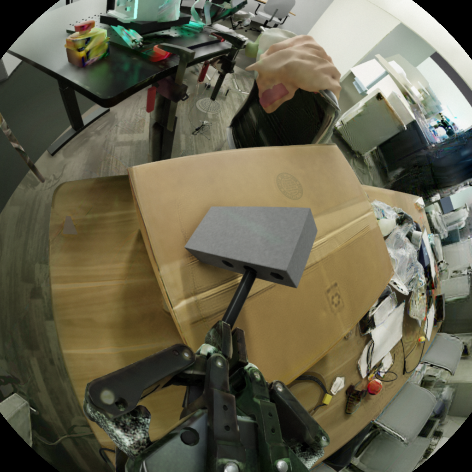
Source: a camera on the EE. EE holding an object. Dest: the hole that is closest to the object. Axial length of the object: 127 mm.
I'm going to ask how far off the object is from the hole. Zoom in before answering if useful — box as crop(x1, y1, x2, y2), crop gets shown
crop(200, 220, 300, 320)
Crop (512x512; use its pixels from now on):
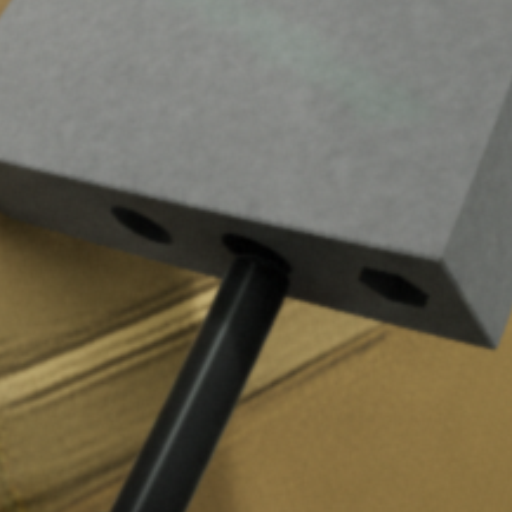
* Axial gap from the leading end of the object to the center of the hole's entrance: 0.7 mm
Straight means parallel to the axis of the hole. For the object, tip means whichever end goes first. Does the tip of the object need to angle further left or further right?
Further right
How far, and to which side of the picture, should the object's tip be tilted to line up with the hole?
2° to the right
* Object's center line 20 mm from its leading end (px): [215, 372]
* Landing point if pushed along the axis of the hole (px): [266, 262]
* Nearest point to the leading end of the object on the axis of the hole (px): [254, 258]
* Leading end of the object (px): [264, 266]
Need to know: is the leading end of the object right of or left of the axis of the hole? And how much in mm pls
Right, 2.1 mm
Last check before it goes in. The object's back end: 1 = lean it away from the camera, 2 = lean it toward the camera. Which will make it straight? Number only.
1
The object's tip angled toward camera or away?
away
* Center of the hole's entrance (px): [256, 254]
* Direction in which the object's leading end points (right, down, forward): [0.42, -0.78, 0.47]
